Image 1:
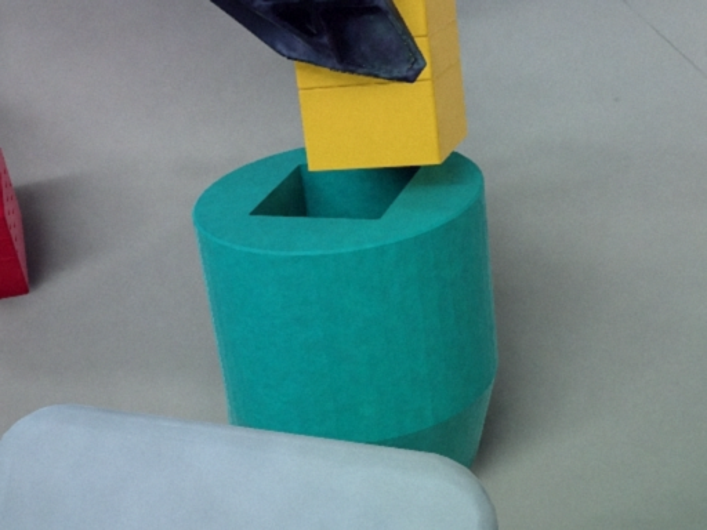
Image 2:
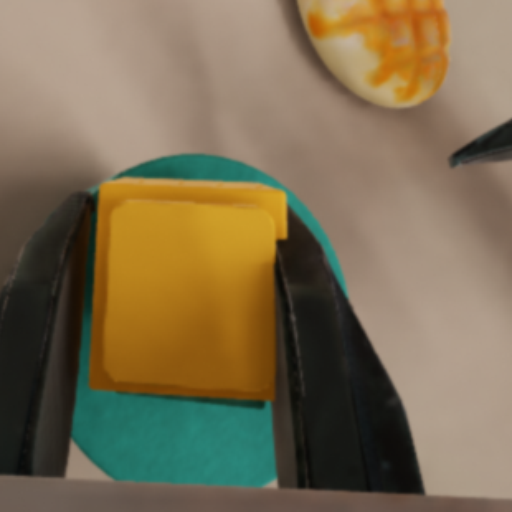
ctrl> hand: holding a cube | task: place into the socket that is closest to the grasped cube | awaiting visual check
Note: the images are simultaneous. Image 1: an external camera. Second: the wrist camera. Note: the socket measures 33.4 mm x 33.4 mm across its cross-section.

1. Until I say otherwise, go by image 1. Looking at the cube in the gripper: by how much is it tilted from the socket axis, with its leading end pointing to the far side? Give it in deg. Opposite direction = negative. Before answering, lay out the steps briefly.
If it were straight, the cube would be seen about 70° from end-on
It's seen about 78° from end-on
Its rear end leans 78 - 70 = 8° to the far side, so its leading end points to the near side
Final answer: -8
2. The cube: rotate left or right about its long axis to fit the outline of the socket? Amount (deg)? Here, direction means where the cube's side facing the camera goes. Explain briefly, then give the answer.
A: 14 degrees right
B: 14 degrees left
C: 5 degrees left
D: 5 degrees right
Across its leading end, its midline runs from (328, 155) to (455, 148)
Matched to the socket, that would run from (329, 154) to (453, 149)
So it's rolled about 5° right
Final answer: C
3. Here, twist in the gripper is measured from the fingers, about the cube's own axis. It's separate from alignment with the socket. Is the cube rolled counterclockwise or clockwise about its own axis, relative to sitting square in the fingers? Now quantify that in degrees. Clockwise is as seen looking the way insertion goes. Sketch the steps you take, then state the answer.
Across its leading end, its midline runs from (328, 155) to (455, 148)
Square in the fingers, that would run from (327, 156) to (455, 148)
So it's rolled about 1° clockwise
Final answer: Clockwise, 1 degree
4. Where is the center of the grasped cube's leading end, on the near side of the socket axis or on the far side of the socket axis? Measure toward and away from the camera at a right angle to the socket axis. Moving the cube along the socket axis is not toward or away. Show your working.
Image 1: leading end at (390, 152), socket at (337, 189)
Image 2: leading end at (189, 255), socket at (197, 317)
Let g be the gap along the axis, d the offset away from image 1's camera, and s the offset to the right in image 1
s ≈ 14.0 mm
In image 1 it looks 7.3 mm out along the axis: 0.93 g + 0.37 d - 0.01 s = 7.3
In image 2 it looks 7.1 mm across the axis (right is positive): -0.9 d + 0.45 s = 7.1
Solving: g = 8.4 mm, d = -0.9 mm
Final answer: Near side
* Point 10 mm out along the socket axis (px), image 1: (331, 151)
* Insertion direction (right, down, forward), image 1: [0.12, 0.90, 0.42]
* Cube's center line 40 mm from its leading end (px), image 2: (189, 289)
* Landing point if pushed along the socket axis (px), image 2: (184, 252)
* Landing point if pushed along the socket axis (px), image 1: (394, 184)
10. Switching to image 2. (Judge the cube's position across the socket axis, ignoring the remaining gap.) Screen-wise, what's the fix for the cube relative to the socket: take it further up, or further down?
Take it further down on the screen.
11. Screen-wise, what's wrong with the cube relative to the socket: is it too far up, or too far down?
It's too far up on the screen.
